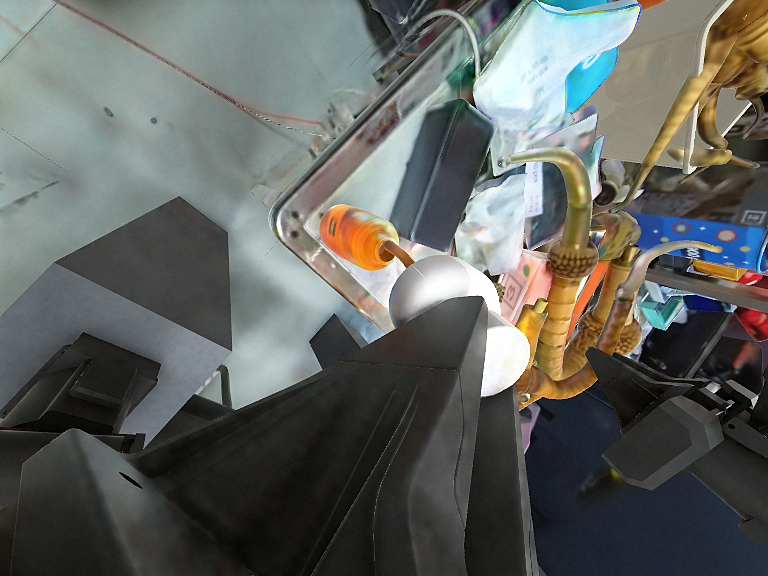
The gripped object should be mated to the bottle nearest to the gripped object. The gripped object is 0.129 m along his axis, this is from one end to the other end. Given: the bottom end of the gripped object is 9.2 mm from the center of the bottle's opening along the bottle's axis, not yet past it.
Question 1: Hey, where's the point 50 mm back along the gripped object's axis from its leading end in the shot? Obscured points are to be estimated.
(409, 266)

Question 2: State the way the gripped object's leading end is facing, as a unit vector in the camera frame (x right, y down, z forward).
[-0.20, -0.36, 0.91]

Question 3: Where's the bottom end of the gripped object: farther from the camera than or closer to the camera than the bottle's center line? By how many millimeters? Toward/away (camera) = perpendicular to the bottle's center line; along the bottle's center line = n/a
closer, 7.2 mm

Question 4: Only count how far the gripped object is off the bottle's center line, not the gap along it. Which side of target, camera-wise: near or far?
Near.

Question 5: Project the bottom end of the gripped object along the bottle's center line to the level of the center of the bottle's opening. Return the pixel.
(382, 242)

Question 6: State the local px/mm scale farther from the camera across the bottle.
1.2

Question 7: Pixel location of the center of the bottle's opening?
(387, 251)

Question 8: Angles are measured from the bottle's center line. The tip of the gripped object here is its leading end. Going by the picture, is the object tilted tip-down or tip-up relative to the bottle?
tip-up

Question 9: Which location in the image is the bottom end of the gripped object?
(388, 244)

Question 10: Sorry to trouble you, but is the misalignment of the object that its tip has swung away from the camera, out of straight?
Yes

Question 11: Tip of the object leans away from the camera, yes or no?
Yes

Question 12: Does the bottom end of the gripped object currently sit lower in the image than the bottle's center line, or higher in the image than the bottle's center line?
higher

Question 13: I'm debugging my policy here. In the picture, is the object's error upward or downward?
Upward
